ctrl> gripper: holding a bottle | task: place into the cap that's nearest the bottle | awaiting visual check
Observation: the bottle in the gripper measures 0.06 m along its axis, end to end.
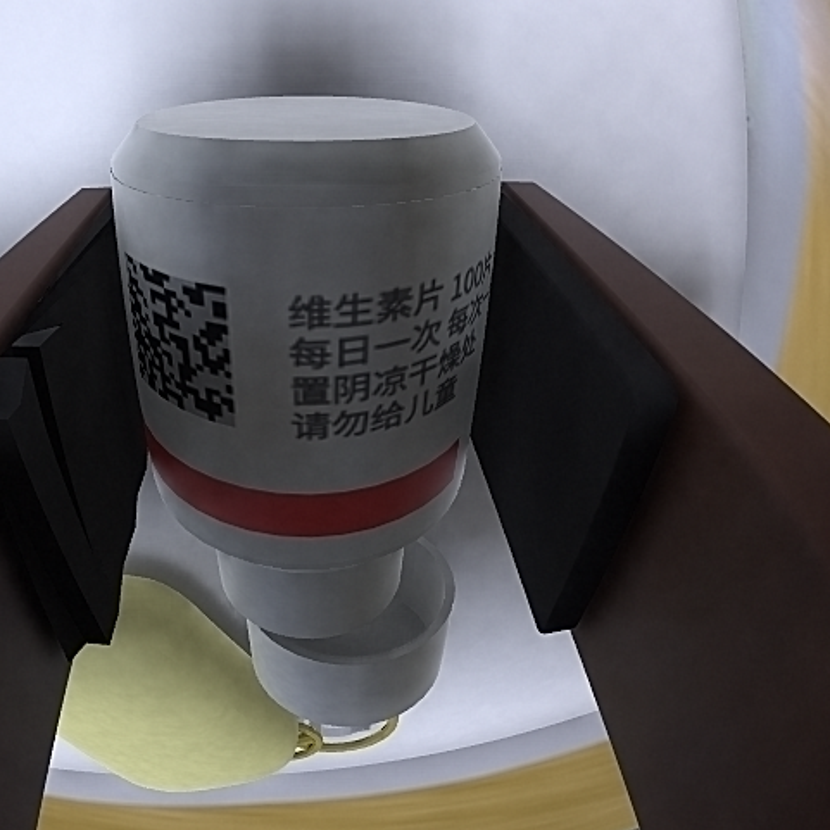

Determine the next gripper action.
Swing the bottle's back end 4.1° farther from the camera, pivoting on its leading end. Move the bottle 5 mm right and 1 mm farther from the camera. Then guide it straight in.
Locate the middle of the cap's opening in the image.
[349, 582]
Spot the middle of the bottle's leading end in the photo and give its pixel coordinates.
[310, 566]
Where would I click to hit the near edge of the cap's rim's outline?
[351, 657]
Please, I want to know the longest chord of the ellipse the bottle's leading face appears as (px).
180 px
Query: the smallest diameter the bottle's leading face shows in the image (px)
132 px
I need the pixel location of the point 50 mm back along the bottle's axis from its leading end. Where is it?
[306, 213]
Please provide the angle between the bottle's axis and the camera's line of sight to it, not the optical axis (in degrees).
40.1°
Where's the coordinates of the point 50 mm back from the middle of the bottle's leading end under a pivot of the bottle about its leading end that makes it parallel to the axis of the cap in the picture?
[305, 204]
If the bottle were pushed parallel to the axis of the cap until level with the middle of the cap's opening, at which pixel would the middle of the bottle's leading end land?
[310, 588]
